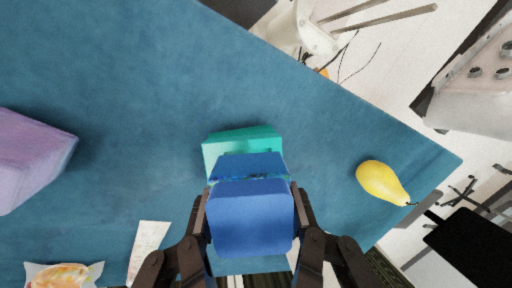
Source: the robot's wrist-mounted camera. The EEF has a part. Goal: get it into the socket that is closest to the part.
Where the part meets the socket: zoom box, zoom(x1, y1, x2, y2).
zoom(170, 90, 340, 260)
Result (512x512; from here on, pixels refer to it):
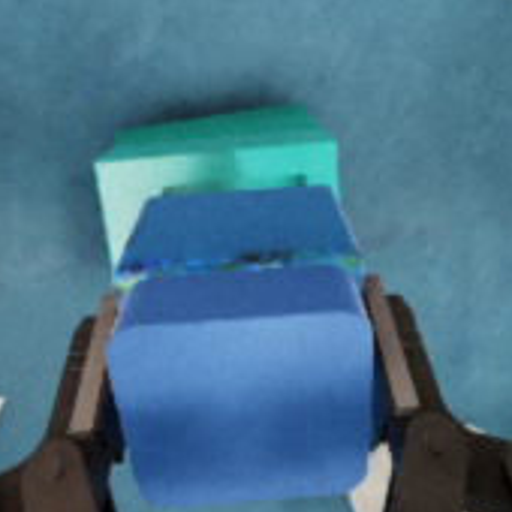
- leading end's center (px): (245, 270)
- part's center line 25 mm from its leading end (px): (245, 317)
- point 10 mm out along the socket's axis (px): (241, 258)

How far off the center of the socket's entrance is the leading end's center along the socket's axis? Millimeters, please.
Unclear at this size: about 35 to 57 mm. A closer look would help.
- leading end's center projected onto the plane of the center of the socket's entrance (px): (243, 229)

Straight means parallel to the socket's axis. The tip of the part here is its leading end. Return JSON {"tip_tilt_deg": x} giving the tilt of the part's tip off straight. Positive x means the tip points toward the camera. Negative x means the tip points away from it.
{"tip_tilt_deg": 8}

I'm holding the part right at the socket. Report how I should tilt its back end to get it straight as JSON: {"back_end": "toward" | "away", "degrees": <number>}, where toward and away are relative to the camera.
{"back_end": "toward", "degrees": 8}

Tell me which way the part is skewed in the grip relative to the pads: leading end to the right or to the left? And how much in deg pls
0°

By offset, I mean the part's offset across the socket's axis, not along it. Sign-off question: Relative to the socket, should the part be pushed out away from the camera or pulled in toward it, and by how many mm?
Out away from the camera, 9.3 mm

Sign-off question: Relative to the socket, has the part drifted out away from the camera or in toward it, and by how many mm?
In toward the camera, 9.3 mm

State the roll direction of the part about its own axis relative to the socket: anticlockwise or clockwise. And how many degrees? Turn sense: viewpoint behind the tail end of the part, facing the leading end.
clockwise, 1°

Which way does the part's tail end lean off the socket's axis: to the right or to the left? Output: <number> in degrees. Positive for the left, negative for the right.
1
